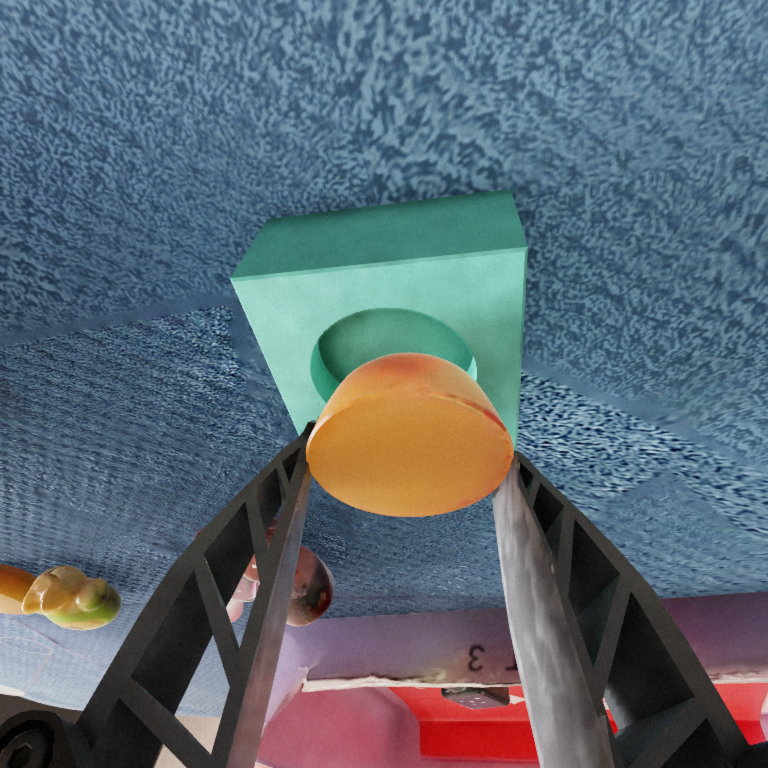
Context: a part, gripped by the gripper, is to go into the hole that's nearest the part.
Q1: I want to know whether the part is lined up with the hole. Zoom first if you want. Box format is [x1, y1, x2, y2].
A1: [260, 200, 580, 520]
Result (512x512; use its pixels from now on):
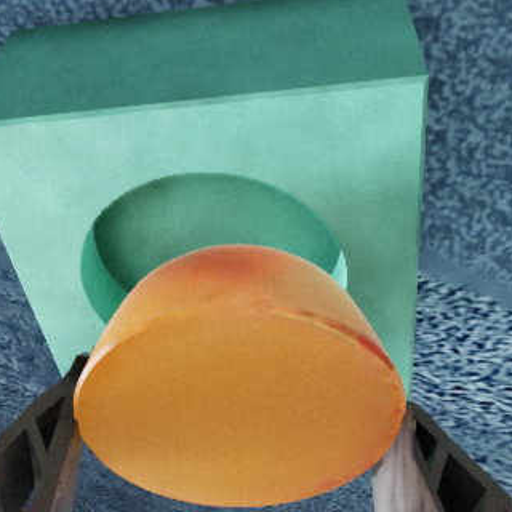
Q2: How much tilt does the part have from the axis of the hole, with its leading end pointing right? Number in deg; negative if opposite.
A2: -4
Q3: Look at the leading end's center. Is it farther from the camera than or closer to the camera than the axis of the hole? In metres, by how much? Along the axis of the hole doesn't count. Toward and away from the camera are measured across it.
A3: 0.0004 m farther
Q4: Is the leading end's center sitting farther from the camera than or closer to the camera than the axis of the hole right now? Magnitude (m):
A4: 0.0004 m farther
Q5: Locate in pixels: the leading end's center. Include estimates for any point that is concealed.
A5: [236, 324]
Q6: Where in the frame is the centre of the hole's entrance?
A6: [211, 283]
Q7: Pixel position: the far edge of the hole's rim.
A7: [205, 370]
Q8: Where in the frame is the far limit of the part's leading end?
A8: [228, 395]
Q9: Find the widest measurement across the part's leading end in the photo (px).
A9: 228
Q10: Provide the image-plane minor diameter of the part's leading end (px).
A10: 157
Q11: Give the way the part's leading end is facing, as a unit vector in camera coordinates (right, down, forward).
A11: [0.02, -0.70, 0.72]
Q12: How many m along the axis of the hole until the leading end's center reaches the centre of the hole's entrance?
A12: 0.0074 m
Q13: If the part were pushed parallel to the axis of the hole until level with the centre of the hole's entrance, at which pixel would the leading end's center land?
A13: [238, 287]
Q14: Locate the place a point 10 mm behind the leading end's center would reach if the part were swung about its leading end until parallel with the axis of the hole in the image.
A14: [232, 381]
